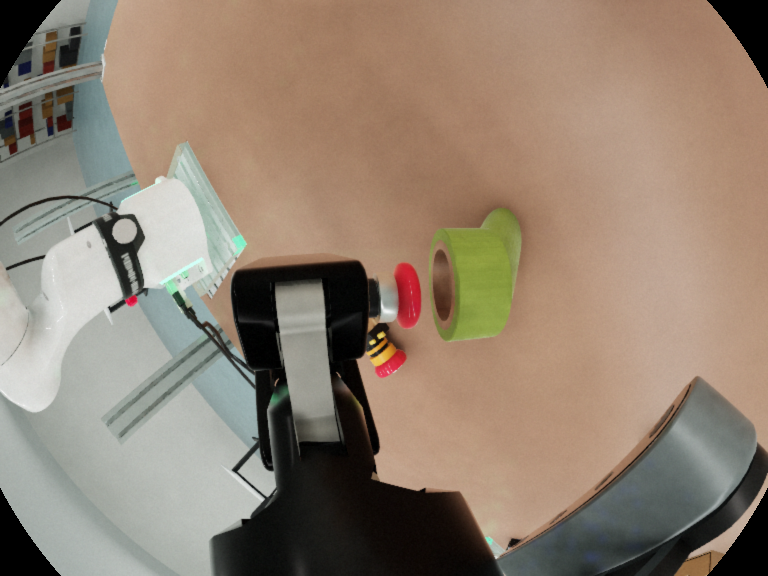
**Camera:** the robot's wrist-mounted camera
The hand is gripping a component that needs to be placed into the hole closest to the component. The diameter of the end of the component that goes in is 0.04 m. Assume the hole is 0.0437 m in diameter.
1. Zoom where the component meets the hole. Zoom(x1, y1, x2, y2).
zoom(330, 230, 480, 380)
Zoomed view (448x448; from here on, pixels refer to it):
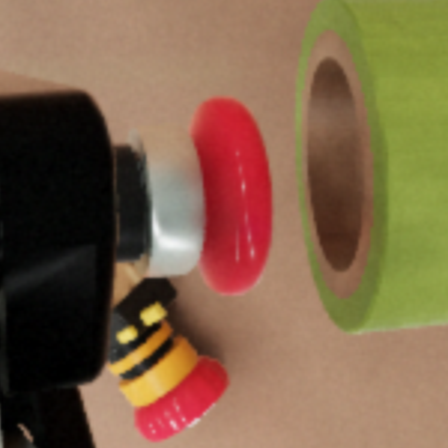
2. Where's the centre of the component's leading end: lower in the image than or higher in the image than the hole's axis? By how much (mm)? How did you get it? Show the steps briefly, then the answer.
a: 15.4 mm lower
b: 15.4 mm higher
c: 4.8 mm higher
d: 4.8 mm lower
Leading end at (248, 194), hole at (332, 165)
Gap along the axis ≈ 17.1 mm
Pushed straight in, it lands at (329, 189)
Its miss has a component of 23.8 px down in the image
Scale that way ≈ 4.91 px/mm
Offset = 23.8 / 4.91 = 4.8 mm
Answer: d
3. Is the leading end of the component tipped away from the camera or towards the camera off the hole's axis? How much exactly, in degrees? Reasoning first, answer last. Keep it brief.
If it were straight, the component would be seen about 81° from end-on
It's seen about 72° from end-on
Its tail end leans 81 - 72 = 9° towards the camera, so its leading end points away from the camera
Answer: away, 9°
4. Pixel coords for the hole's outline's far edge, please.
(307, 167)
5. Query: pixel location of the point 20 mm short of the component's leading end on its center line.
(151, 200)
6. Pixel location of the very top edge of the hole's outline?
(324, 57)
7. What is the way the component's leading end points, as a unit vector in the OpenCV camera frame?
[0.97, -0.06, 0.22]
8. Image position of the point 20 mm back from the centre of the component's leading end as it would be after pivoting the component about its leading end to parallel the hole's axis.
(149, 200)
